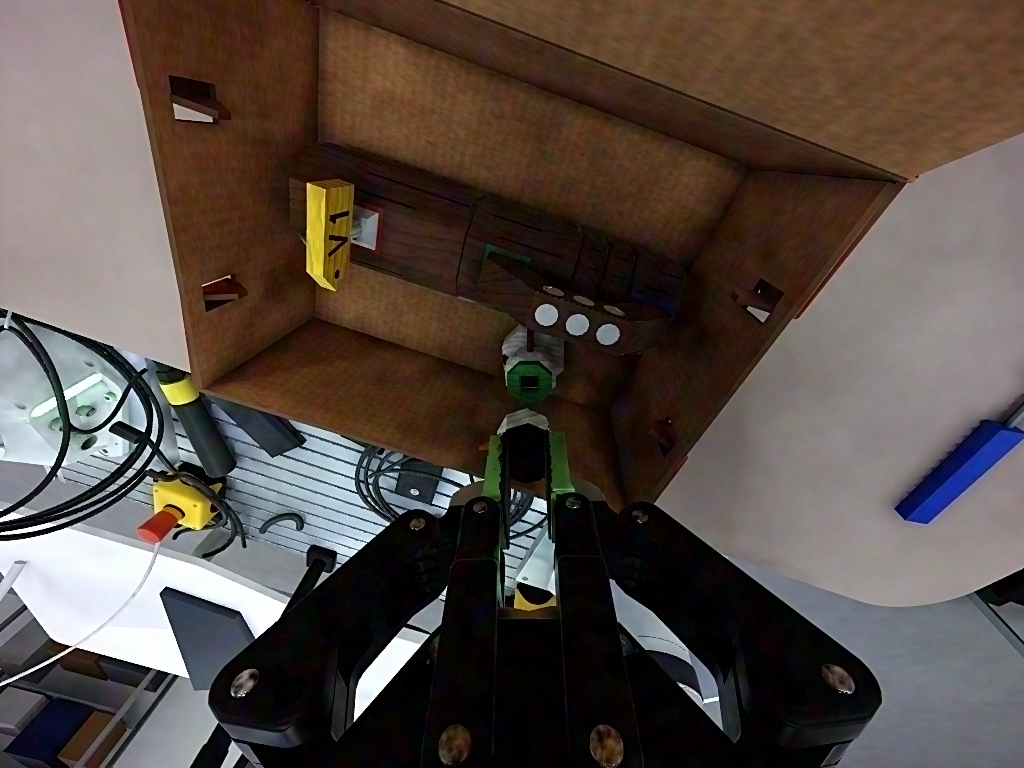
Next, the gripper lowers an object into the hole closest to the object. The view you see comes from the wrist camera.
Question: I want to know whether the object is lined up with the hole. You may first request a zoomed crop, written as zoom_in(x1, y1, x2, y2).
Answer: zoom_in(470, 340, 590, 460)
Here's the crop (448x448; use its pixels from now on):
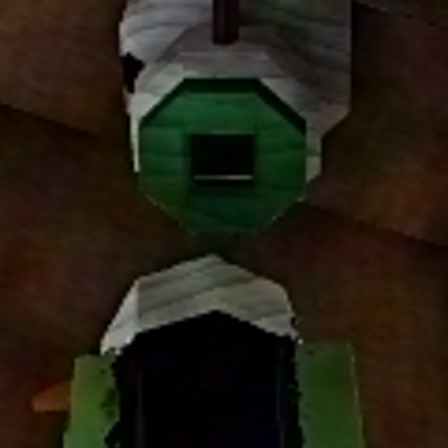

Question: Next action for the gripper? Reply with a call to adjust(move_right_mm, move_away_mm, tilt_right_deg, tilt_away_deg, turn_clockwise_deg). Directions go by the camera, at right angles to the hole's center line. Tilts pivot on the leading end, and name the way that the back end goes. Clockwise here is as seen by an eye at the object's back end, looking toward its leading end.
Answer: adjust(0.7, -5.5, -6, 6, 16)

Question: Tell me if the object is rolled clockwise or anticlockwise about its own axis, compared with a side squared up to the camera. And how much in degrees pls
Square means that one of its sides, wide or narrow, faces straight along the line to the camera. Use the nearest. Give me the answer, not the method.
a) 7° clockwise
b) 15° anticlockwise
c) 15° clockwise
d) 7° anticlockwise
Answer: b
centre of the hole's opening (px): [221, 164]
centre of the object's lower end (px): [199, 275]
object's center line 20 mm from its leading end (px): [205, 357]
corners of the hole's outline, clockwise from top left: [185, 134], [255, 134], [256, 194], [188, 193]
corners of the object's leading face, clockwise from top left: [169, 262], [215, 249], [230, 288], [184, 302]
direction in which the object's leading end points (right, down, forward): [-0.01, -0.44, 0.90]
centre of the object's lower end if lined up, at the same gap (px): [209, 244]
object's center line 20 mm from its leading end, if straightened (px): [185, 368]
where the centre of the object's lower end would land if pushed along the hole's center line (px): [212, 194]
